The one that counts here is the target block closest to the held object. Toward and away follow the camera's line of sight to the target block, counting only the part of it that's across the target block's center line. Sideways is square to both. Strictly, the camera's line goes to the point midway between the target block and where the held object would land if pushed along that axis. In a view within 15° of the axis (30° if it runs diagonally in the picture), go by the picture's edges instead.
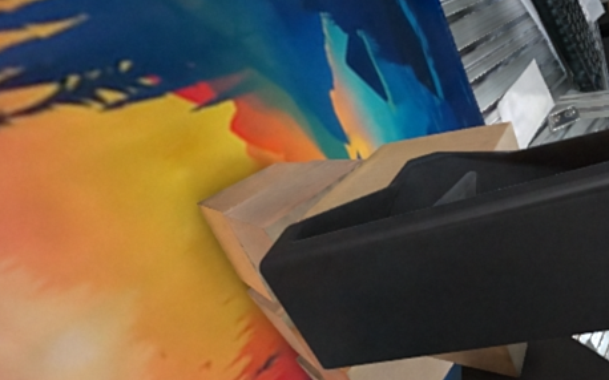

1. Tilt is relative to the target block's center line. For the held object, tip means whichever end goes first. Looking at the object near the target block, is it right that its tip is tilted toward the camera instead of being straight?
Yes
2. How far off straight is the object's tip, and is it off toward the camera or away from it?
10°, toward the camera
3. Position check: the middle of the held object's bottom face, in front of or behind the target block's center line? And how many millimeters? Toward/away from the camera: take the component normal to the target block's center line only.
in front, 4.7 mm
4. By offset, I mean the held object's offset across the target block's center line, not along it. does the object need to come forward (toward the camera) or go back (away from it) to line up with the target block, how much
back, 4.7 mm
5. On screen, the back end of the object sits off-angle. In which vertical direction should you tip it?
Down
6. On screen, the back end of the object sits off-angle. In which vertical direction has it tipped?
Up
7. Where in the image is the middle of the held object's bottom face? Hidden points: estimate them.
[375, 235]
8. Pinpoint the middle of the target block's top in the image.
[350, 244]
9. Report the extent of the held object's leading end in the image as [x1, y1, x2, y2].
[295, 143, 427, 343]
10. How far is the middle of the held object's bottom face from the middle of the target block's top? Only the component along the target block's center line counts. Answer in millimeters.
22.2 mm
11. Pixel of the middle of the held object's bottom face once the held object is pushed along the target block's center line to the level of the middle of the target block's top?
[346, 228]
